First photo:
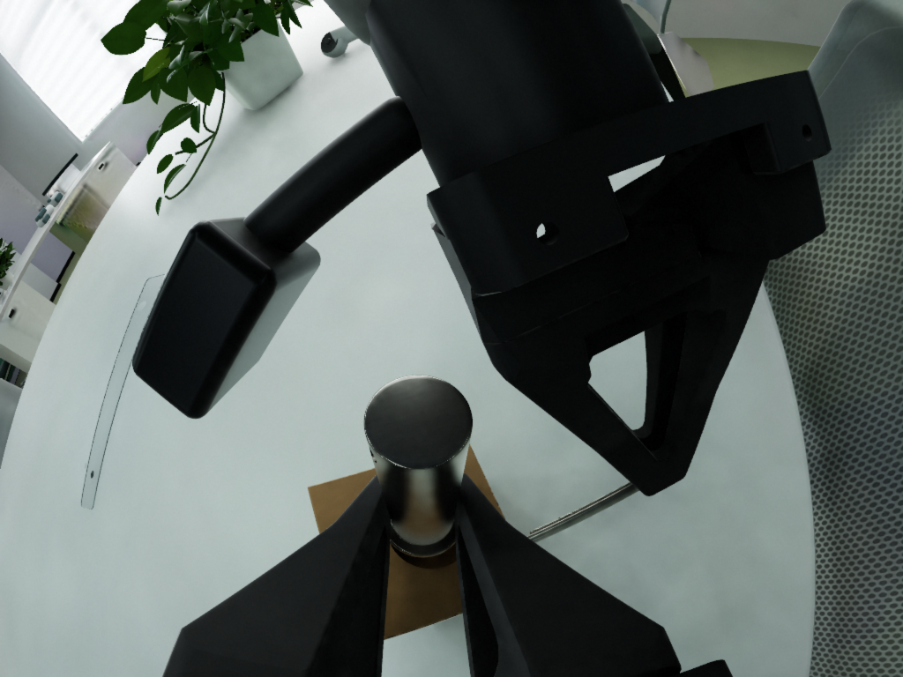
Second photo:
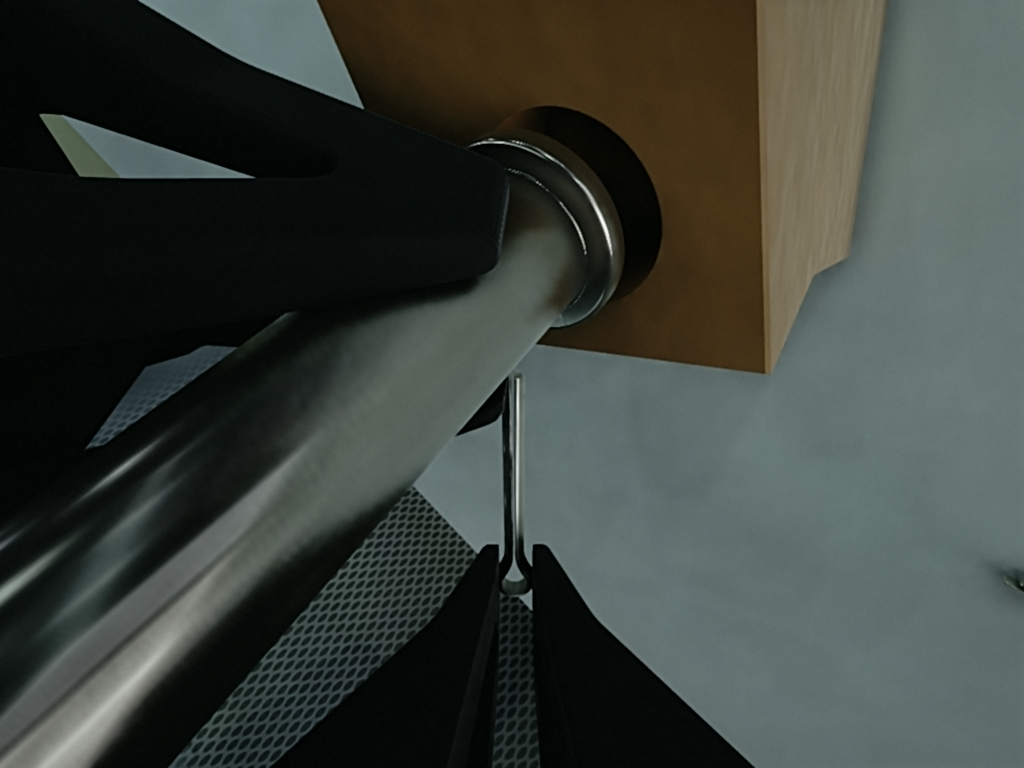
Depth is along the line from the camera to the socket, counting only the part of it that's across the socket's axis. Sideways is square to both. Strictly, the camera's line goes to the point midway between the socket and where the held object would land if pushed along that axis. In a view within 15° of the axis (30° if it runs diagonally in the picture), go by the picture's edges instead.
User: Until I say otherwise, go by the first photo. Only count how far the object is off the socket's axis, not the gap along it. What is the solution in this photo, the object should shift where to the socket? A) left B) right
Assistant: B

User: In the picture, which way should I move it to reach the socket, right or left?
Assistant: right
